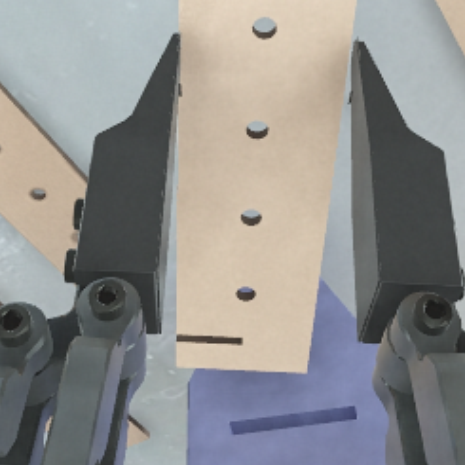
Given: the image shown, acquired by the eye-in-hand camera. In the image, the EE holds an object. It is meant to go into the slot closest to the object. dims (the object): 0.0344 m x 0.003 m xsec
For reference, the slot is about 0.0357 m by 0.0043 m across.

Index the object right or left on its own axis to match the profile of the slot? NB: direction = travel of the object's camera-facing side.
Right
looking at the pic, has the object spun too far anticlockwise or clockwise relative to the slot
clockwise
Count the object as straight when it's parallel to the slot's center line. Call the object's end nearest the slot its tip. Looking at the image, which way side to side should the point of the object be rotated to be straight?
Right
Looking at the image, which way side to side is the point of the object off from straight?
Left
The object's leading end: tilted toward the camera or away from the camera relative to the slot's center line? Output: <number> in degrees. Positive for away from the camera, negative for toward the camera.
-1
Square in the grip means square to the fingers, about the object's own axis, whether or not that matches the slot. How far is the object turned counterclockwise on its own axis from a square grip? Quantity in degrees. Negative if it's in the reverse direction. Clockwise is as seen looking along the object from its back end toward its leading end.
0
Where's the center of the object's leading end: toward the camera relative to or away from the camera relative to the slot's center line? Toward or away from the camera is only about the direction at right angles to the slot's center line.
Away
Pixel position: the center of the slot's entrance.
(292, 420)
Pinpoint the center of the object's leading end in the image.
(241, 365)
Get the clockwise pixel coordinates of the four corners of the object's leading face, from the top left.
(176, 358), (305, 364), (306, 373), (175, 367)
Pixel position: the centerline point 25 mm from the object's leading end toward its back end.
(246, 297)
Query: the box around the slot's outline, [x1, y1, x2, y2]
[229, 405, 357, 435]
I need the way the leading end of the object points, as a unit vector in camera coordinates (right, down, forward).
[-0.03, 0.84, 0.54]
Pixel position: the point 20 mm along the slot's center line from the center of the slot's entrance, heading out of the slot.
(283, 375)
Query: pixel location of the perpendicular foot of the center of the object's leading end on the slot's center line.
(280, 363)
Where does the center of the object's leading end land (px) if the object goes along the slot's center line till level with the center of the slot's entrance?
(255, 421)
